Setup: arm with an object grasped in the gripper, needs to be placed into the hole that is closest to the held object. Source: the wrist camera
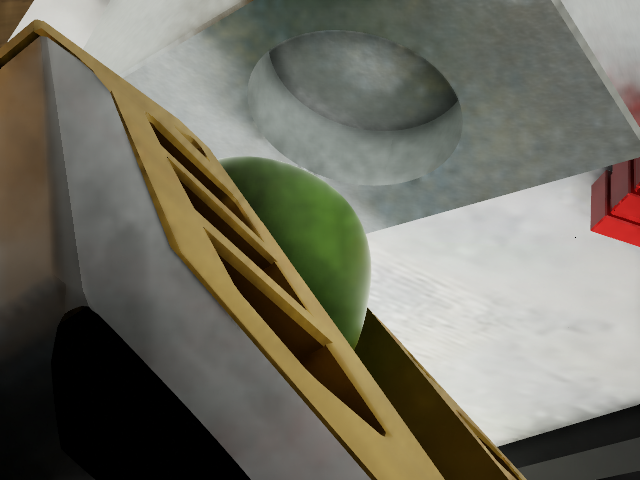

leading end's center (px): (269, 221)
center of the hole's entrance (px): (352, 116)
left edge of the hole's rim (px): (247, 86)
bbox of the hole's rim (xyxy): [247, 30, 462, 185]

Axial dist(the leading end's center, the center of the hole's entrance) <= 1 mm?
no

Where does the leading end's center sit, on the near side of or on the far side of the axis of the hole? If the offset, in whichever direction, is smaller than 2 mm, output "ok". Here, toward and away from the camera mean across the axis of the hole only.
ok

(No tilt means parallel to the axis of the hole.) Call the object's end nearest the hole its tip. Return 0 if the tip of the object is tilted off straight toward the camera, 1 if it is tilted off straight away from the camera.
1

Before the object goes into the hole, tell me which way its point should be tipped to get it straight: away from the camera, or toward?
Toward

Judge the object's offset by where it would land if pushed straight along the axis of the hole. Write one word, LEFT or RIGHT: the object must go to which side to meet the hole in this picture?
RIGHT
